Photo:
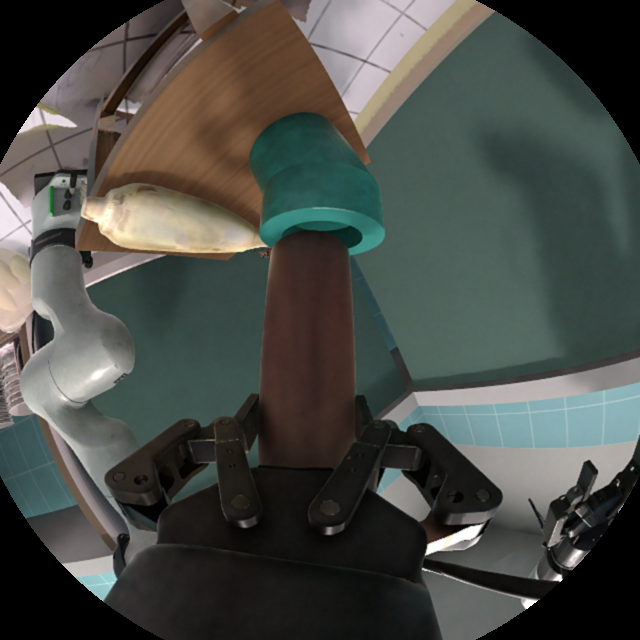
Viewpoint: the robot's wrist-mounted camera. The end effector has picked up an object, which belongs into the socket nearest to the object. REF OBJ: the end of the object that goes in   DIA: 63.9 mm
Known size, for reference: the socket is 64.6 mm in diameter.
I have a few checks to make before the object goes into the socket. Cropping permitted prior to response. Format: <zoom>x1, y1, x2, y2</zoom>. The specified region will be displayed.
<zoom>170, 170, 490, 490</zoom>
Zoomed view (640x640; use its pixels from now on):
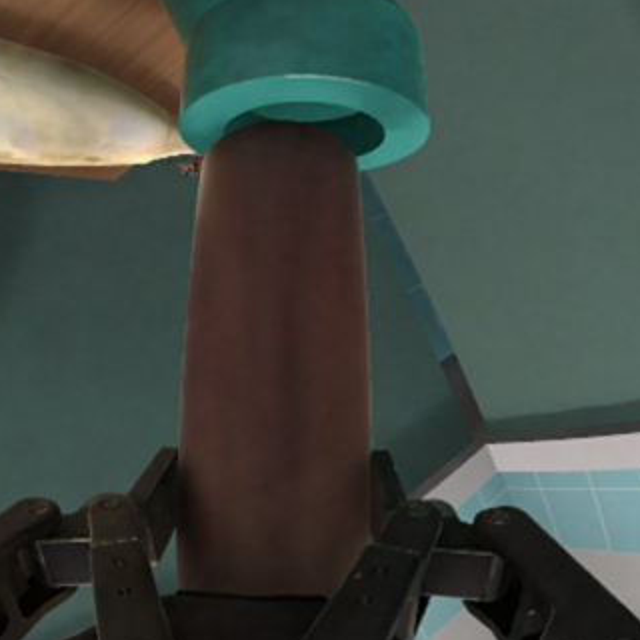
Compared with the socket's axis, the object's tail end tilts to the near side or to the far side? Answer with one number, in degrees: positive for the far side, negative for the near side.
-17
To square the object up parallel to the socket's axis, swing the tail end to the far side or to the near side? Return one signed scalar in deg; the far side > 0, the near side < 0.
+17
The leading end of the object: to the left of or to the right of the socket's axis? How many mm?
left, 9 mm
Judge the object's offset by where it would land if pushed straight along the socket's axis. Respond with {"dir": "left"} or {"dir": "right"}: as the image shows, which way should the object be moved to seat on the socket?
{"dir": "right"}
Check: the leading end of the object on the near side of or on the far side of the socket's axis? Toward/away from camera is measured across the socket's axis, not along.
far side
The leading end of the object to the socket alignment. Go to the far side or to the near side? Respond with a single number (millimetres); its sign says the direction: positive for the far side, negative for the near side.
-8
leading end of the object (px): (280,168)
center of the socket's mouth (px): (303,137)
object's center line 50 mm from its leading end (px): (277,280)
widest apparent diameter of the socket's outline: 163 px
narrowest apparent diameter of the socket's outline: 62 px
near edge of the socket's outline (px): (306,101)
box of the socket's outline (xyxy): [222, 101, 385, 163]
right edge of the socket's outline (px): (384,140)
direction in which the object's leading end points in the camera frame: [0.00, -0.94, 0.35]
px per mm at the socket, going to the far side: 1.0
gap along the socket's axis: 10 mm
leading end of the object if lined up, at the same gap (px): (303,161)
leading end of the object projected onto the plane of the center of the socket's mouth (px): (280,144)
